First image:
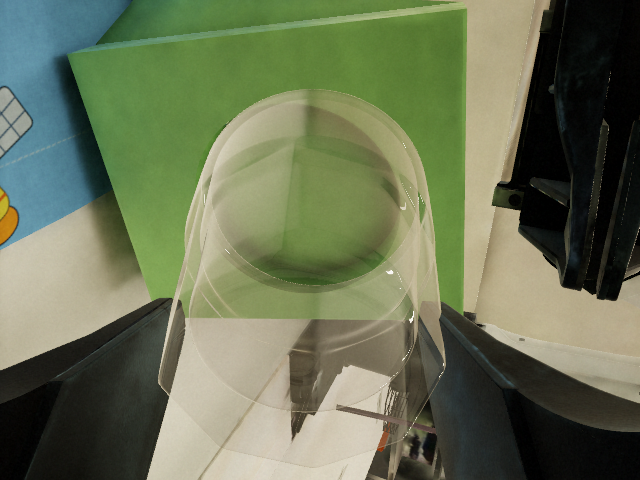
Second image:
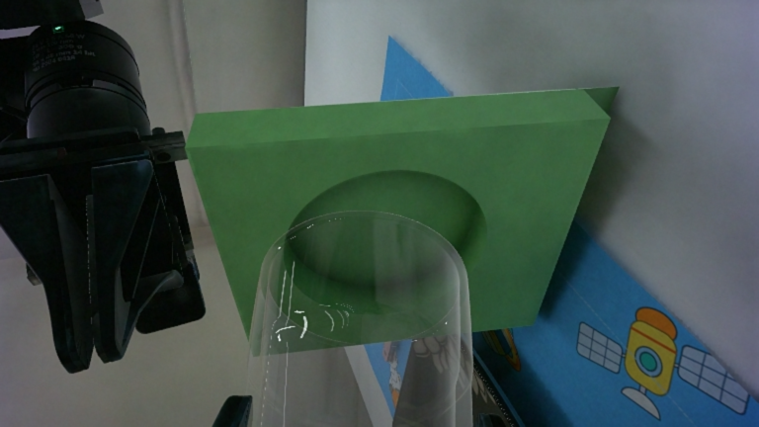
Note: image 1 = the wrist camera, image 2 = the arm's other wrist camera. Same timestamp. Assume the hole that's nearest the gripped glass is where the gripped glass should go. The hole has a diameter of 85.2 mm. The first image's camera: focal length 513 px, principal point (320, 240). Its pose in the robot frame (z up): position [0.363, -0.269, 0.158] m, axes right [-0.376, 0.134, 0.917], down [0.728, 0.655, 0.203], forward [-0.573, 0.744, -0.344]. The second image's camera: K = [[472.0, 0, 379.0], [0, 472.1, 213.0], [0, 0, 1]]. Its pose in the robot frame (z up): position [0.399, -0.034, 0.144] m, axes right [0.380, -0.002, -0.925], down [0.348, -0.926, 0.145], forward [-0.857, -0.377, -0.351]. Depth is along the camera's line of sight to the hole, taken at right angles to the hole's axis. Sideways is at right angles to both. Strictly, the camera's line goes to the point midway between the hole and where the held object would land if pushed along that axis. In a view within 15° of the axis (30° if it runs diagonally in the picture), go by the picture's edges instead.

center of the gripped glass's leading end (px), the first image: (314, 200)
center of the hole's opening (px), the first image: (295, 207)
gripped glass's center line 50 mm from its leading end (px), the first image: (307, 274)
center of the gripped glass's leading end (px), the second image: (364, 287)
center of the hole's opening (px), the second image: (387, 252)
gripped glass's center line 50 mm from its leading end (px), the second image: (358, 403)
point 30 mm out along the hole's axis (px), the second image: (398, 311)
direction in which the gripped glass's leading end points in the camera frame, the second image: [0.01, -0.65, 0.76]
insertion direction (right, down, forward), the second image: [-0.13, -0.66, 0.74]
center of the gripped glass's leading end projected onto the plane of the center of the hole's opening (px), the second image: (361, 267)
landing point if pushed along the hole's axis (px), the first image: (318, 188)
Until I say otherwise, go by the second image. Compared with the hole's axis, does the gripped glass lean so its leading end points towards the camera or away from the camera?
away
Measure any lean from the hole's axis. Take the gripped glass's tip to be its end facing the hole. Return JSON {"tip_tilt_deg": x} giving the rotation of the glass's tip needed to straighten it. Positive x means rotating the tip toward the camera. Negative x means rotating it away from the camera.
{"tip_tilt_deg": 2}
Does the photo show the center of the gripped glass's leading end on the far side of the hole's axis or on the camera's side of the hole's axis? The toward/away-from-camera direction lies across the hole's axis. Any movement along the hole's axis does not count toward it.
far side
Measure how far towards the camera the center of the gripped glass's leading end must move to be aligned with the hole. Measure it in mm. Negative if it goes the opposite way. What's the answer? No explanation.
6.7
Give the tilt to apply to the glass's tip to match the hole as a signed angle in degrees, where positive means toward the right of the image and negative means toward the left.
-8°
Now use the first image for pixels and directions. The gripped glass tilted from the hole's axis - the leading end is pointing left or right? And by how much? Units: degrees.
left, 8°
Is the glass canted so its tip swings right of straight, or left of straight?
Left
